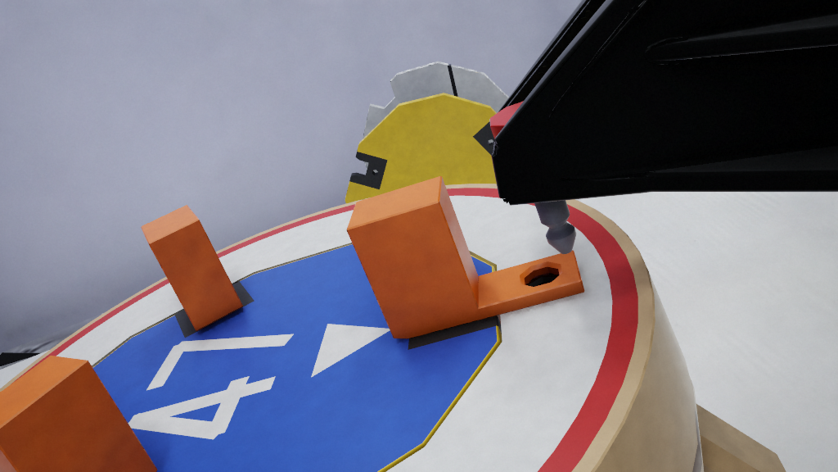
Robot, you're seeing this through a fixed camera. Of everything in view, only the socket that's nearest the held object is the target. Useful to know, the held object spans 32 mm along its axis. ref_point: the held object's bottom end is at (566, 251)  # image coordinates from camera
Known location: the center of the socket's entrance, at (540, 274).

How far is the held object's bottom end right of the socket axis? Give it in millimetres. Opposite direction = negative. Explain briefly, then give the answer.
Bottom at (566, 251), socket at (540, 274)
Gap along the axis ≈ 5.8 mm
Pushed straight in, it lands at (574, 275)
Its miss has a component of 31.2 px right
Scale that way ≈ 4.79 px/mm
Offset = 31.2 / 4.79 = 6.5 mm
Final answer: 6.5
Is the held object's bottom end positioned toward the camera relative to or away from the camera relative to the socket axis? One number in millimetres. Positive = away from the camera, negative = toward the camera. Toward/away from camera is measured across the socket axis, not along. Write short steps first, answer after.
Bottom at (566, 251), socket at (540, 274)
Gap along the axis ≈ 5.8 mm
Pushed straight in, it lands at (574, 275)
Its miss has a component of 10.7 px toward the camera
Scale that way ≈ 2.29 px/mm
Offset = 10.7 / 2.29 = 4.7 mm
Final answer: -4.7
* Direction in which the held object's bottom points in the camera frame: [0.36, 0.85, 0.39]
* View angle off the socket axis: 62°
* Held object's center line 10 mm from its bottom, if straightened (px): (553, 209)
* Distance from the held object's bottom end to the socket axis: 8.0 mm
